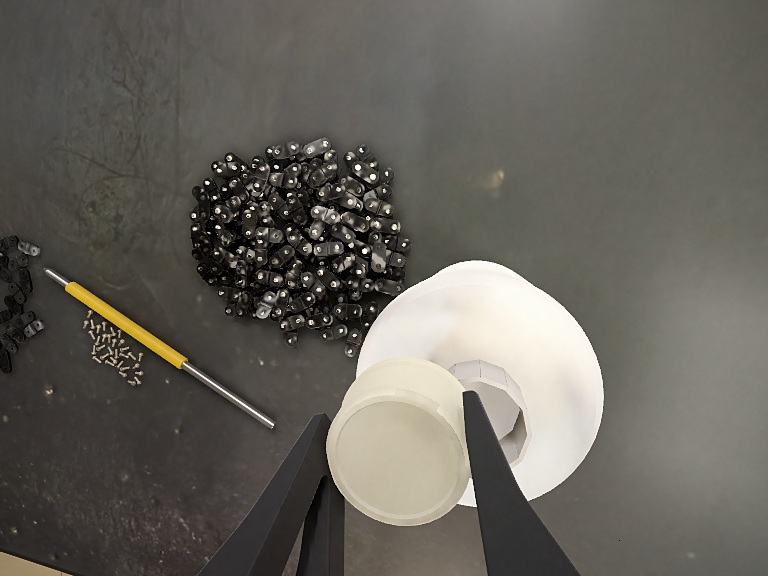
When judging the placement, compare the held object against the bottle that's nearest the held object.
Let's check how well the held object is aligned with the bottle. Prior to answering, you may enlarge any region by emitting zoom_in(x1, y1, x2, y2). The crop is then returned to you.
zoom_in(240, 206, 610, 576)
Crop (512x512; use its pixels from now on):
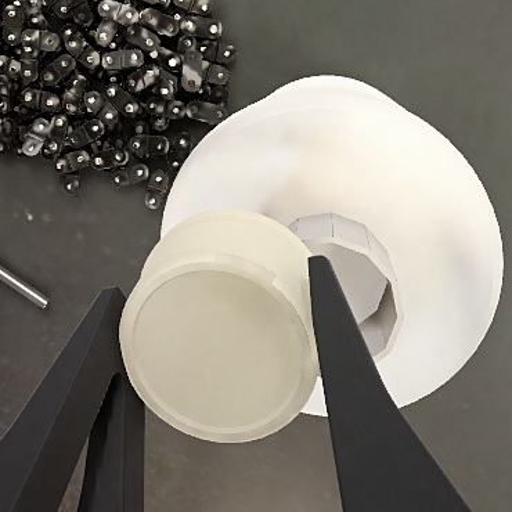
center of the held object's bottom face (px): (233, 295)
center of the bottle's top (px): (327, 307)
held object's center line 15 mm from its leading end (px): (223, 326)
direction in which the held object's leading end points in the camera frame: [0.19, -0.12, 0.98]
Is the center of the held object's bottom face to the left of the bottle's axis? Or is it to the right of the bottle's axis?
left
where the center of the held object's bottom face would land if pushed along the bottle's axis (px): (236, 288)
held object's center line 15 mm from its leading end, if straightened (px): (222, 324)
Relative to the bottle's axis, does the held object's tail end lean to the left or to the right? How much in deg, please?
1 deg right
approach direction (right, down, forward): [0.20, -0.08, 0.98]
